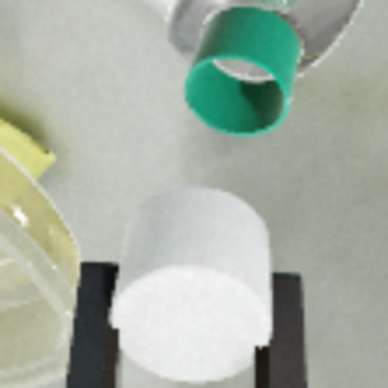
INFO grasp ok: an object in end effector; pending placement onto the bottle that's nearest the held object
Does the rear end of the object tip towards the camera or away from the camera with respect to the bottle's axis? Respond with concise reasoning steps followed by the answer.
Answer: Leading end at (196,243)
10 mm back along its center line: (193,288)
If it were straight, that would be at (182,294)
The difference has a component of 7.5 px towards the camera
At about 3.75 px/mm, that's 7.5 / 3.75 = 2.0 mm
Its rear end leans asin(2.0 / 10) = 12° that way, so its leading end points away from the camera
So: towards
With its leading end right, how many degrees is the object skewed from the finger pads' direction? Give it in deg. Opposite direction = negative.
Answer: +2
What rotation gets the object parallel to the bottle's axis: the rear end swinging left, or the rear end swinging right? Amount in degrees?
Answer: 7° left
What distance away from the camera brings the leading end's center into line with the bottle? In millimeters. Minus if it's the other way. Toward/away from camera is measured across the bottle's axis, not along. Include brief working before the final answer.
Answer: Leading end at (196,243), bottle at (235,97)
Gap along the axis ≈ 31.4 mm
Pushed straight on, it lands at (233,114)
Its miss has a component of 16.8 px away from the camera
Scale that way ≈ 3.85 px/mm
Offset = 16.8 / 3.85 = 4.4 mm
So: -4.4
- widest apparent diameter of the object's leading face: 144 px
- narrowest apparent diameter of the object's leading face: 109 px
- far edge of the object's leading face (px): (184,294)
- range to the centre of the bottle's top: 15.1 cm
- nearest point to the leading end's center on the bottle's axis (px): (199,226)
